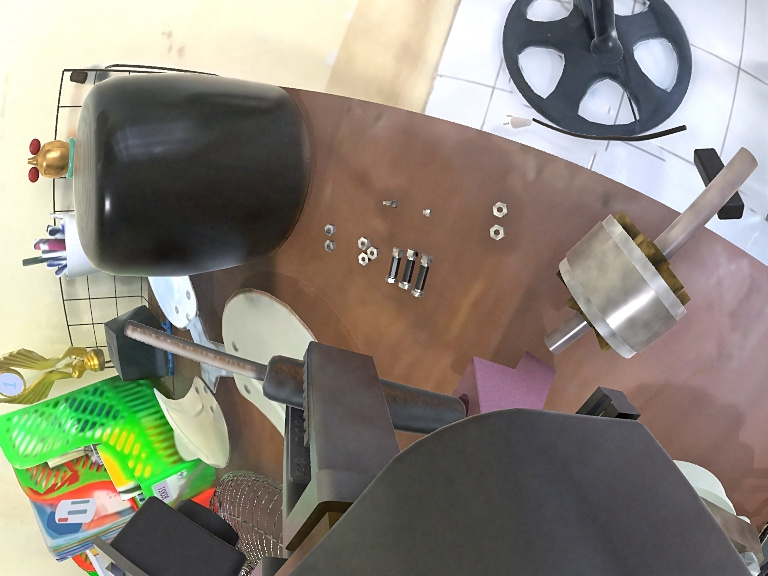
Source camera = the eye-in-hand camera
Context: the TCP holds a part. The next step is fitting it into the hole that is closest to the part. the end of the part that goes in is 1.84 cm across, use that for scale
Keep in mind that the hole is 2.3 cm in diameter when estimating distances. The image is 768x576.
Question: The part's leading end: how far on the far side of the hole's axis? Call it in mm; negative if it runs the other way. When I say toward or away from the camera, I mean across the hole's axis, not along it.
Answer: -4.3
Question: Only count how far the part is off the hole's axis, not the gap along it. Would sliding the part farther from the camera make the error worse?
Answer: No
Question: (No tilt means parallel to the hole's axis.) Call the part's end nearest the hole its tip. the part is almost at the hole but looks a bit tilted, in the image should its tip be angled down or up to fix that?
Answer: its tip should be angled down.
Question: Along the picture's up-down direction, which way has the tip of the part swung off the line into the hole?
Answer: Upward
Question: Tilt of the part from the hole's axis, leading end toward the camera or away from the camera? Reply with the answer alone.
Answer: away
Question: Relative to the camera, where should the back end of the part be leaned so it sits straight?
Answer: Away from the camera
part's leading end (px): (456, 418)
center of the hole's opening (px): (457, 418)
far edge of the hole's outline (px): (449, 416)
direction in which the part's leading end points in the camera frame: [0.90, 0.31, 0.31]
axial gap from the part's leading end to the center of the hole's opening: 1.9 mm
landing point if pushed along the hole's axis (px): (460, 419)
